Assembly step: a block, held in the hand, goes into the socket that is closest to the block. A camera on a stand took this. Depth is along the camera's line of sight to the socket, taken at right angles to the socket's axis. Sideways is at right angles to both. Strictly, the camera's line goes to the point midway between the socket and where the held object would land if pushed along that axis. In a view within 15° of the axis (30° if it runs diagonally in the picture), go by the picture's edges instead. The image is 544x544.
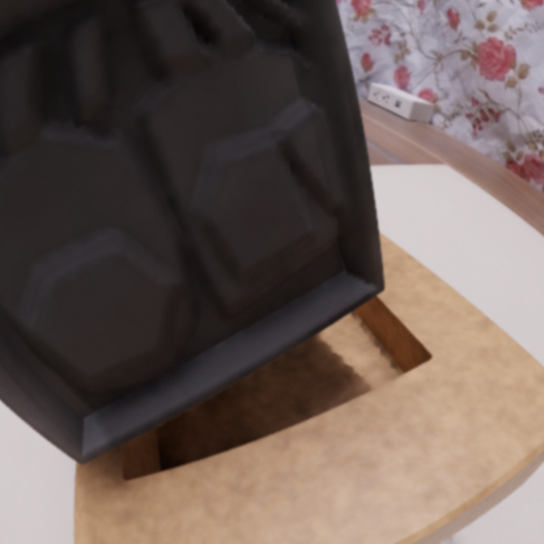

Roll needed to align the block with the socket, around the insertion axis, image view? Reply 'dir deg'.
cw 10.5
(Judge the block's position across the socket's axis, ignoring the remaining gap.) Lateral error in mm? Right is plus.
-8 mm
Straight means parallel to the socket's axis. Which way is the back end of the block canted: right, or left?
It's canted left.
